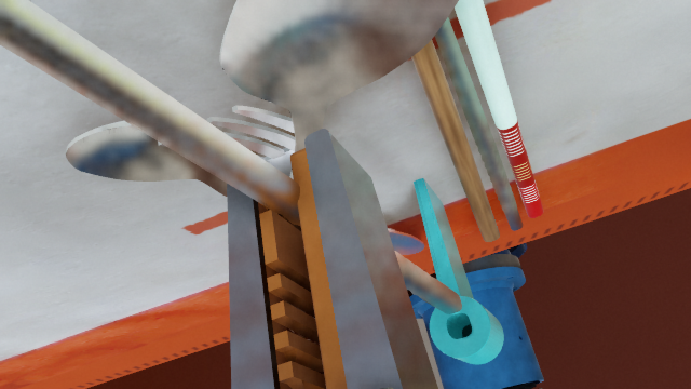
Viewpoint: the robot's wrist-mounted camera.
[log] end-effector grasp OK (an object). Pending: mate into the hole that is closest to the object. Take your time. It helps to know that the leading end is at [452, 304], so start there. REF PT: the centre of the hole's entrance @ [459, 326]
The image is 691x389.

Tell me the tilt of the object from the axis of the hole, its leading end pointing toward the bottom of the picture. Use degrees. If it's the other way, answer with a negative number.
1

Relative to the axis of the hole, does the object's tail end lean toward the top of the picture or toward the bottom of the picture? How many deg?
up, 1 degree

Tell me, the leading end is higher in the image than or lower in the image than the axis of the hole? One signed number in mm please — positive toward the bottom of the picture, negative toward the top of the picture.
-3

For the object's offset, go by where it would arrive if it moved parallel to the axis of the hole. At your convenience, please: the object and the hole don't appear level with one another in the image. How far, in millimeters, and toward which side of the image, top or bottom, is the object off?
Toward the top, 3 mm

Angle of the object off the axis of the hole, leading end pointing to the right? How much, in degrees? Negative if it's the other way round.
2

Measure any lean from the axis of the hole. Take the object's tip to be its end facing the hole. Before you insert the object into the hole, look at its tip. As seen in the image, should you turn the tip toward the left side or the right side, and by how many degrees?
The left side, 2 degrees

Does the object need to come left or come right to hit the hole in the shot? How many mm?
Left, 3 mm
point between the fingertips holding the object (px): [301, 177]
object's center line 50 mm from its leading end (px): [390, 263]
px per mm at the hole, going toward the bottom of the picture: 3.4
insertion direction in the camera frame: [0.35, 0.30, 0.89]
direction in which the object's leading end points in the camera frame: [0.39, 0.31, 0.87]

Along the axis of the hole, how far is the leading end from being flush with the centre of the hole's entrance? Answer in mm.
Hard to tell from nearly end-on: about 14 to 35 mm. A side view would help.
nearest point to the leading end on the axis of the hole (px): [443, 316]
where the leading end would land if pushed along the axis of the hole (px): [467, 315]
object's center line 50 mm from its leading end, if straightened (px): [400, 266]
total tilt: 3 degrees
